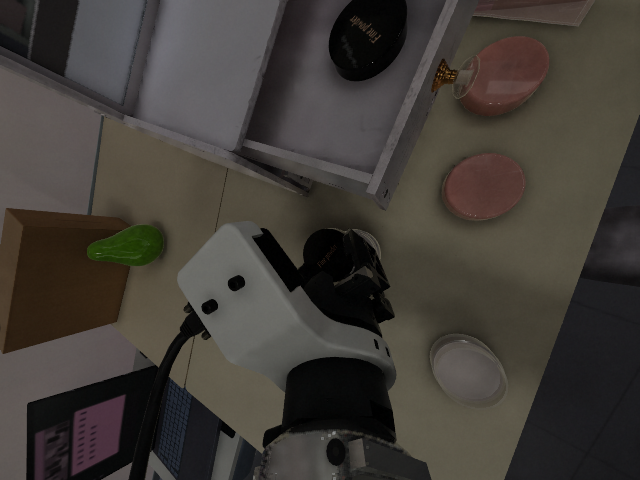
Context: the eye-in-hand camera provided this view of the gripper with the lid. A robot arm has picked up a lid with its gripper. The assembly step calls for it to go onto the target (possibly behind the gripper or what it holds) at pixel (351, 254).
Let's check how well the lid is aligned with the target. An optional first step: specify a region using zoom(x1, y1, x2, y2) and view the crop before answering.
zoom(270, 180, 420, 330)
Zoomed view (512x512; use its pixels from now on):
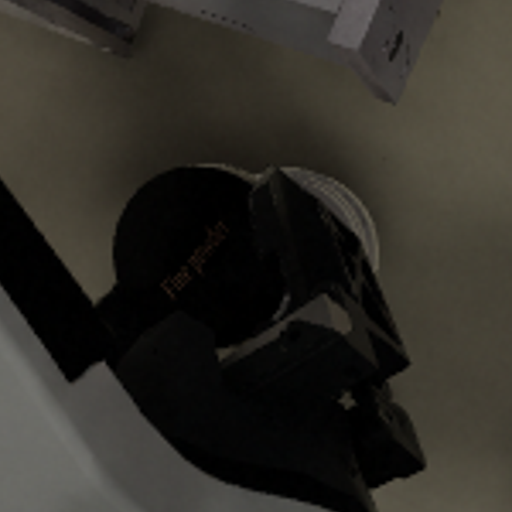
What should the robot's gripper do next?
Tilt the lid's rear end 6° up in the image, pivoting on its leading end. Move the lid 5 mm down in the image and 19 mm closer to the camera. Then push it straight on.
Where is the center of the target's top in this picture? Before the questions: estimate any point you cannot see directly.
(278, 255)
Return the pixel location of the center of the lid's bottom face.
(209, 252)
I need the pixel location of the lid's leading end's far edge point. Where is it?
(131, 269)
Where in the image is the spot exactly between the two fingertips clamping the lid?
(200, 231)
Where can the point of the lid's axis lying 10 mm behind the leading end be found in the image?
(198, 258)
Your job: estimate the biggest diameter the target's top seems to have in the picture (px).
167 px
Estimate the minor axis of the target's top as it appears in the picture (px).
159 px
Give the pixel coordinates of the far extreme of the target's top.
(202, 271)
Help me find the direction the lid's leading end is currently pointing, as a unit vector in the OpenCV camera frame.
[0.36, -0.10, 0.93]
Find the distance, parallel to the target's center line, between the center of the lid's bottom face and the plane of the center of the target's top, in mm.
Can't tell exactly when looking along the axis: roughly 0 to 10 mm. A look from the side would settle it.
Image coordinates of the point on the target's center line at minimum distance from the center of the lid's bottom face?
(273, 256)
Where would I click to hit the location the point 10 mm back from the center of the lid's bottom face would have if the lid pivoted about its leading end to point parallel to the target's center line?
(197, 254)
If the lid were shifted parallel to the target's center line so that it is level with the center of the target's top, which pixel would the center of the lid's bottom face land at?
(215, 251)
